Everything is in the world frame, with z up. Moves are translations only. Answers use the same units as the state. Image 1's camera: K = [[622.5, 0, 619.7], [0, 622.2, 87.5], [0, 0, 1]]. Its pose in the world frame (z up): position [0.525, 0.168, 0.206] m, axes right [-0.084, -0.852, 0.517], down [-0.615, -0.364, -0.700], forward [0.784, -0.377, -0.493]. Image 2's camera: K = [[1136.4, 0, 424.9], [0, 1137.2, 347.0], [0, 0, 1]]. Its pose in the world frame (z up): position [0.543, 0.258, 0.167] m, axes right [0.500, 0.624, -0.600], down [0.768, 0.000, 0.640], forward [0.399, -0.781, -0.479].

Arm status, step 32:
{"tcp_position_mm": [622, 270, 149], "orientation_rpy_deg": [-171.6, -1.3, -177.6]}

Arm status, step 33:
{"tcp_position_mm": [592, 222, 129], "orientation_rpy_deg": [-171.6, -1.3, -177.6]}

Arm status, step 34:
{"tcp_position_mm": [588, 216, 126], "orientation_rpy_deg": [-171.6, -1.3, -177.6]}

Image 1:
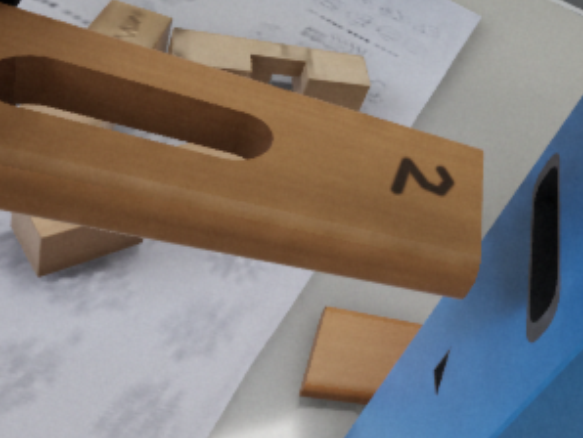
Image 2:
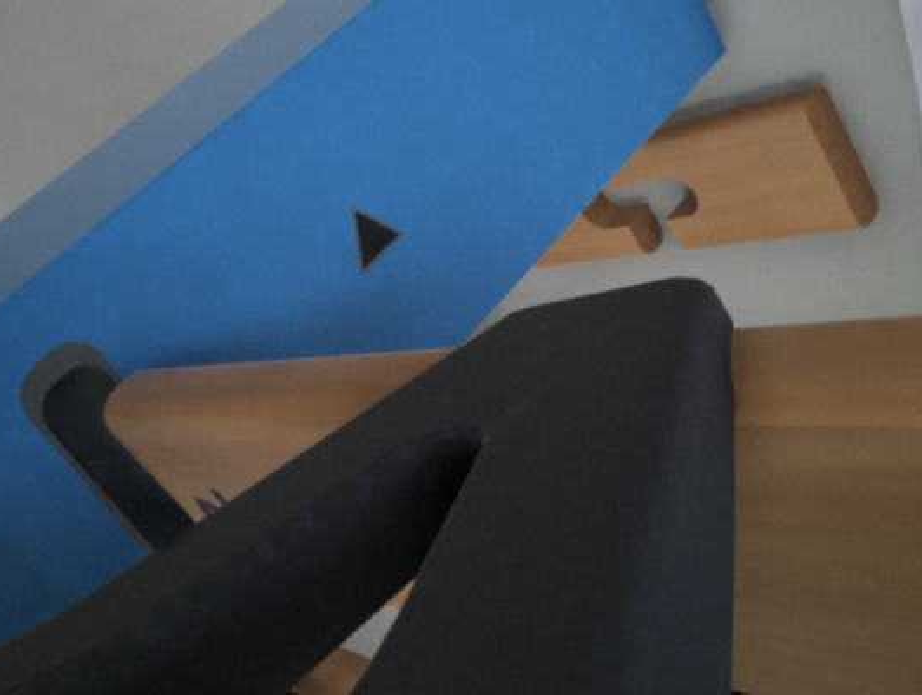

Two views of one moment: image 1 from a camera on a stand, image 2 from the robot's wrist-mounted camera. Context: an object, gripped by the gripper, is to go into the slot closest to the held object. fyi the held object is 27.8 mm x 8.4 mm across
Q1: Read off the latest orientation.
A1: [-171.6, -1.3, -177.6]
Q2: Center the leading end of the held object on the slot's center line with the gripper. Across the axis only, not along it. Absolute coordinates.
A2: [587, 216, 128]
